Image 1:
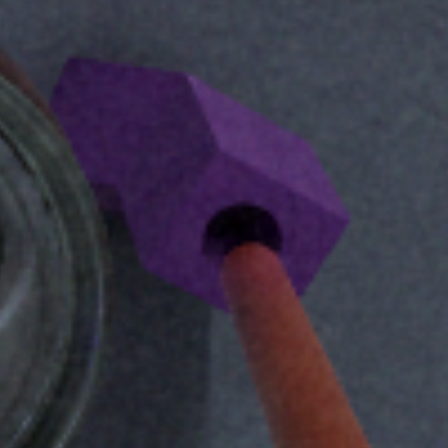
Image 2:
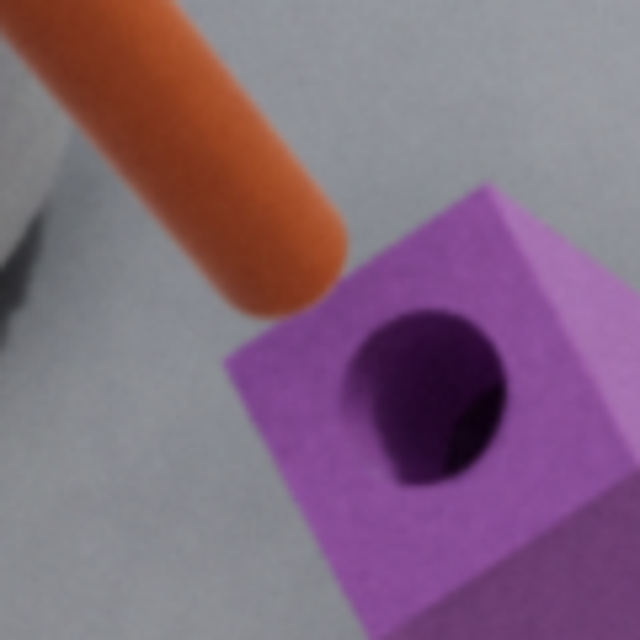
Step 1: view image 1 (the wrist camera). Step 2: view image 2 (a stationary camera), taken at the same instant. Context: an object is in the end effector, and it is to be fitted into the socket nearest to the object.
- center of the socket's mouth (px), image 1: x=242, y=241
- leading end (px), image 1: x=251, y=274
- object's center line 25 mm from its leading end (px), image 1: x=266, y=311
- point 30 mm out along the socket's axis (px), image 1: x=279, y=331
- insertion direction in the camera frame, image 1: [-0.26, -0.46, 0.85]
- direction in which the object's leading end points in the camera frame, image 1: [-0.19, -0.27, 0.95]
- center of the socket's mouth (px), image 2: x=422, y=398
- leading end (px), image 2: x=283, y=258
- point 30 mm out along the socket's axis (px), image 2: x=180, y=250
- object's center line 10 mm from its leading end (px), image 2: x=206, y=163
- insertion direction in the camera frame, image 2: [0.25, 0.13, 0.96]
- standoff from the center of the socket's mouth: 18.1 mm
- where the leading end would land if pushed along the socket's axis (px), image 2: x=422, y=346
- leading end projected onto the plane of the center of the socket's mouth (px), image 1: x=230, y=222
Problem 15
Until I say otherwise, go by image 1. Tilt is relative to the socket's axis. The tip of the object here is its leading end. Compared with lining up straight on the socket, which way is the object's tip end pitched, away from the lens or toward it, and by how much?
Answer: Away from the lens, 13°
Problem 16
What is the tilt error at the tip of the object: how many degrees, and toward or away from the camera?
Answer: 13° away from the camera
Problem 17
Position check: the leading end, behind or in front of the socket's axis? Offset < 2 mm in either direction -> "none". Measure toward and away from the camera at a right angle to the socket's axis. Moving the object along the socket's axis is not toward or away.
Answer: in front
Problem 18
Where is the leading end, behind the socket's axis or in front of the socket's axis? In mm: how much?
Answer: 3.1 mm in front
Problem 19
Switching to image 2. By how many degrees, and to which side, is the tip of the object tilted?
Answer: 2° to the left
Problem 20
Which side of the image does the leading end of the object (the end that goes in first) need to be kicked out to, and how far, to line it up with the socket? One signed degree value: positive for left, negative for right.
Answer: -2°
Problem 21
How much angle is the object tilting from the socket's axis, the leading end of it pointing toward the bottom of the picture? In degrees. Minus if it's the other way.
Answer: 13
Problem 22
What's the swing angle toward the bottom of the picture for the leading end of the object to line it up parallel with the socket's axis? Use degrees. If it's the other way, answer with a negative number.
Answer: -13
